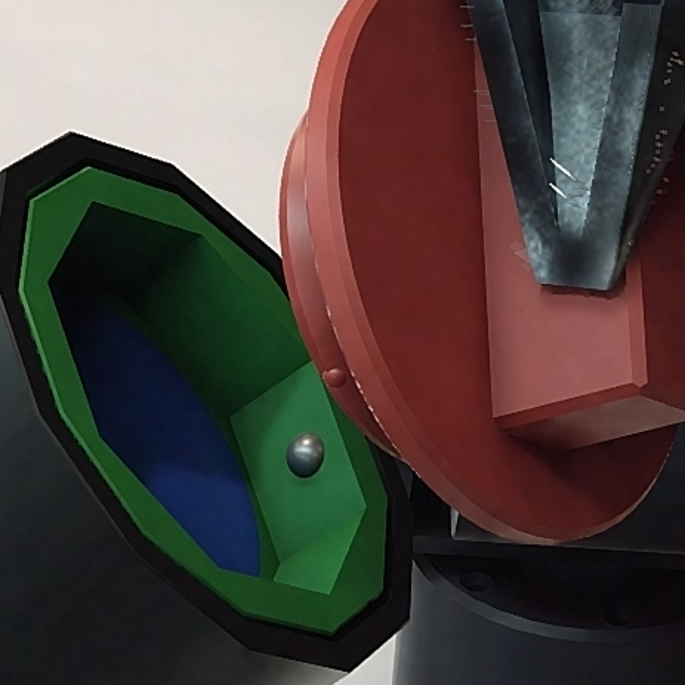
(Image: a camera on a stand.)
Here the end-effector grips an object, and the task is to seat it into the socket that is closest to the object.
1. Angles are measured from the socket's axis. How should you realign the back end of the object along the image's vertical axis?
Tilt it up
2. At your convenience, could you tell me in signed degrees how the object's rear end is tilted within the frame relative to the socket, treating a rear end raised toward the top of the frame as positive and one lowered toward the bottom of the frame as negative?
-15.5°
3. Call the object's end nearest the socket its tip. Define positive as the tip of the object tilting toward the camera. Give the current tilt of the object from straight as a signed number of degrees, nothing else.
-9.8
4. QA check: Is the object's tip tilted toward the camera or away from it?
The tip is tilted 9.8° away from the camera.
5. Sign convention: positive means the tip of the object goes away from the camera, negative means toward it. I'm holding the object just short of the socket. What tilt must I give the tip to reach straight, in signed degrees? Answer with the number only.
-9.8
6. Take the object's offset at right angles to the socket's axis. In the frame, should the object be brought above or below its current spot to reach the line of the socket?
Above
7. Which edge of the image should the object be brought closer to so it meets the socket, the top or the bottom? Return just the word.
top
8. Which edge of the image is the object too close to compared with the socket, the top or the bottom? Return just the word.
bottom
